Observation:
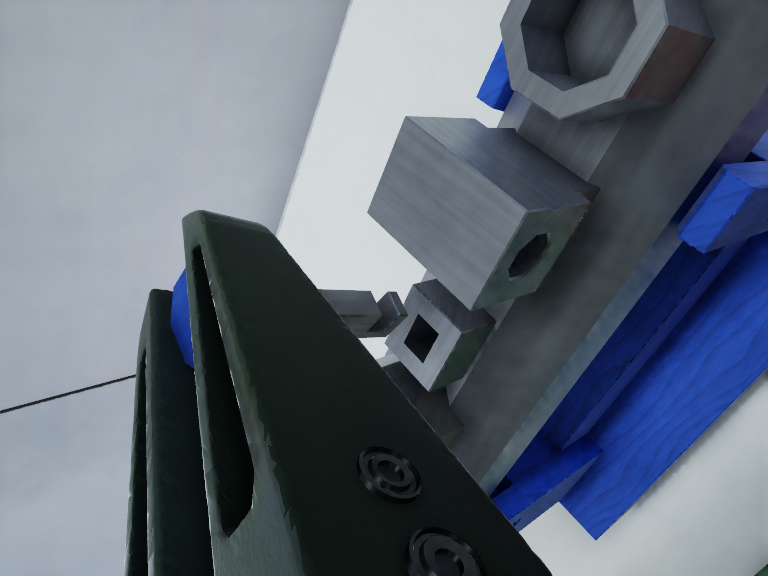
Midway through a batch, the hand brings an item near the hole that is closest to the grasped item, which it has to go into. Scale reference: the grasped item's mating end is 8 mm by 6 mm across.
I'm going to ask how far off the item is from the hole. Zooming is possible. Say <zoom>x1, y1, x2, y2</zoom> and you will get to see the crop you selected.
<zoom>300, 200, 500, 400</zoom>
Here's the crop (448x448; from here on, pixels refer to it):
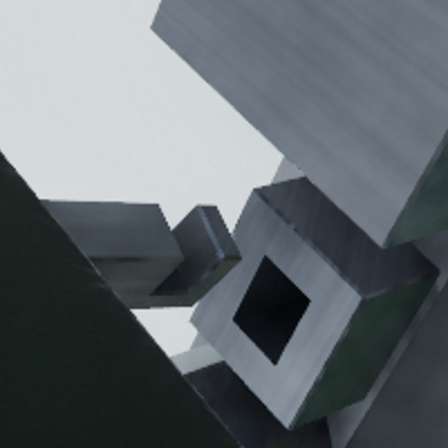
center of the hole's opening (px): [270, 310]
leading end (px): [205, 256]
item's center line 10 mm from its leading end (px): [119, 256]
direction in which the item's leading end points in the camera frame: [0.73, 0.03, 0.68]
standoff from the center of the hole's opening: 9.4 mm
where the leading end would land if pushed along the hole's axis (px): [275, 236]
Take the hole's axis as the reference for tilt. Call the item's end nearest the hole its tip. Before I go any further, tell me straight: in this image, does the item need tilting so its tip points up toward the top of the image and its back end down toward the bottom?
Yes
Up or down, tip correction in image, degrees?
Up 10.9°
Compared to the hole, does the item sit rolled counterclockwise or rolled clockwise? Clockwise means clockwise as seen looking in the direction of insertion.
clockwise
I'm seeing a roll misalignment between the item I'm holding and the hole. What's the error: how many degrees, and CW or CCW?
14.7° CW
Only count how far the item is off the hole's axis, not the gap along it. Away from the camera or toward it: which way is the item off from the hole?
toward
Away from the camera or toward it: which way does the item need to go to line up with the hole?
away
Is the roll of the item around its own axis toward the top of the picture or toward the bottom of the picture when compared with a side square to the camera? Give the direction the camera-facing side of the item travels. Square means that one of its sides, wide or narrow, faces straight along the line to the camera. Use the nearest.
up
